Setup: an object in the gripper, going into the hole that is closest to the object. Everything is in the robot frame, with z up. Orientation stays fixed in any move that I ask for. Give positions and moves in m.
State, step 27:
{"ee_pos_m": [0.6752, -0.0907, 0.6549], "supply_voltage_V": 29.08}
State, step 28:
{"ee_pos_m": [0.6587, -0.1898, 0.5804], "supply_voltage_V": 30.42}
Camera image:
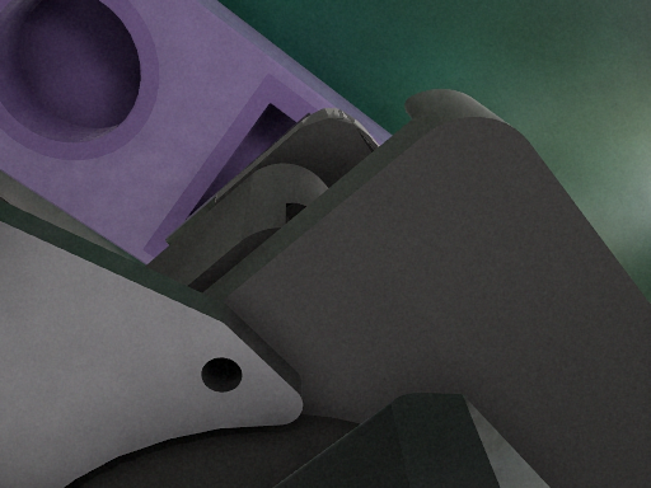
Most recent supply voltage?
30.42 V
